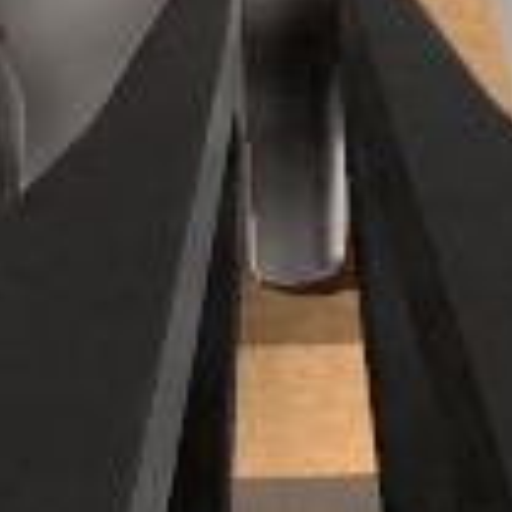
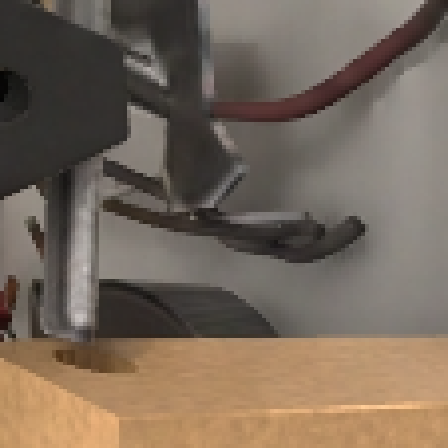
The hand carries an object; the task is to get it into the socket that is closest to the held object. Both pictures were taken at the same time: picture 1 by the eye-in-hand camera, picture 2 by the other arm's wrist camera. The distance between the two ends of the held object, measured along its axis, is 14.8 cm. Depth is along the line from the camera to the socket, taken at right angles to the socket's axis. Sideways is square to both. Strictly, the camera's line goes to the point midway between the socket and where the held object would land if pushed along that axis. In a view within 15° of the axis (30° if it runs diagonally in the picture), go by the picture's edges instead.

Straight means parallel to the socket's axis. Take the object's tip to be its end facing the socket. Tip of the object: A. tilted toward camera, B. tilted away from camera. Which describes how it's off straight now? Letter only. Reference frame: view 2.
A
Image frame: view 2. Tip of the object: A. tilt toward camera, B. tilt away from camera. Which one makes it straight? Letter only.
B
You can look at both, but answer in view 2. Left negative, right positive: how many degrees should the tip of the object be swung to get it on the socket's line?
2.2°
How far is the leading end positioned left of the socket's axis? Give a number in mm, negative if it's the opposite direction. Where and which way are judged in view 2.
3.6
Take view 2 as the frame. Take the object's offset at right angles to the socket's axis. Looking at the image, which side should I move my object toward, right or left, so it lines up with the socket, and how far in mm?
Right, 3.6 mm
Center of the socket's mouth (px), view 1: [312, 262]
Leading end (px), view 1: [294, 271]
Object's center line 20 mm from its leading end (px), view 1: [290, 153]
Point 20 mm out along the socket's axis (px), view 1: [312, 153]
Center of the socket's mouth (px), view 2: [95, 361]
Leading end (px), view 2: [67, 343]
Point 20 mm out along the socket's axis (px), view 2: [95, 233]
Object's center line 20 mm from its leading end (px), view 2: [72, 213]
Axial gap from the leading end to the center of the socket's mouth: 2.3 mm
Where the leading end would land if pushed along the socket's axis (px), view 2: [67, 358]
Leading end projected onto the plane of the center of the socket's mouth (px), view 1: [294, 283]
